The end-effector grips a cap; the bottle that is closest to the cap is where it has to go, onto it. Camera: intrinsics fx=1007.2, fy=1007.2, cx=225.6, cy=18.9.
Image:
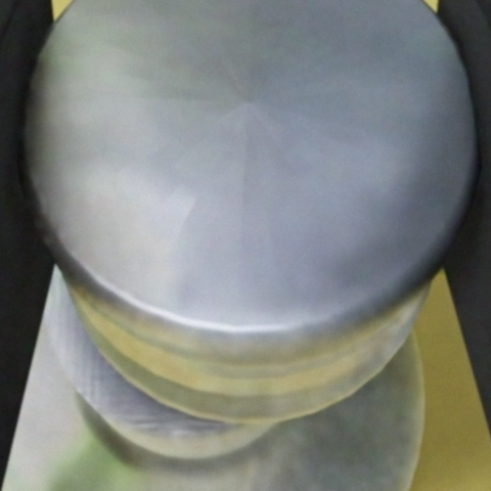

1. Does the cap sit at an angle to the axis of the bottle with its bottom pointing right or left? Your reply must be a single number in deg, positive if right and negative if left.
0

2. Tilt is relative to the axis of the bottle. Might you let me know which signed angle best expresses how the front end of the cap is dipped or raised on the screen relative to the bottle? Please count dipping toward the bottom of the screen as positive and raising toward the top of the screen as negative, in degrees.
+4°

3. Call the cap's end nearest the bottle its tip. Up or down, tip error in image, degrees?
Down 4°

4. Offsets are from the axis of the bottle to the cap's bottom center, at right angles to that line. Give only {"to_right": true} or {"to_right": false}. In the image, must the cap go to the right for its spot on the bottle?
{"to_right": false}

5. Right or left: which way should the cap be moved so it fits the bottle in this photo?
left

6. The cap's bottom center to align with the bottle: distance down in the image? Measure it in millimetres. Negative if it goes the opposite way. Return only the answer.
-0.4

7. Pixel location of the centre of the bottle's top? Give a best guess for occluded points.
(184, 285)

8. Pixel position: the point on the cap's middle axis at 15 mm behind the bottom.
(247, 154)

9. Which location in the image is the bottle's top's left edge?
(42, 285)

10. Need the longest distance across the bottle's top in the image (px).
290

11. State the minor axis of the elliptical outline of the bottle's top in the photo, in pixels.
279

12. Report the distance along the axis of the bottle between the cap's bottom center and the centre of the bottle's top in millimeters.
Unclear when looking along the axis: roughly 13 to 24 mm. A look from the side would settle it.

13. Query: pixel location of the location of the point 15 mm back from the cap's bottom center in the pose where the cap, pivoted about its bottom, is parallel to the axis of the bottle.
(248, 170)

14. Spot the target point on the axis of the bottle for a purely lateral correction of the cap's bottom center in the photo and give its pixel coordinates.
(173, 230)

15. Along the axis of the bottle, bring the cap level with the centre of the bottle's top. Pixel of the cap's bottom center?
(245, 288)
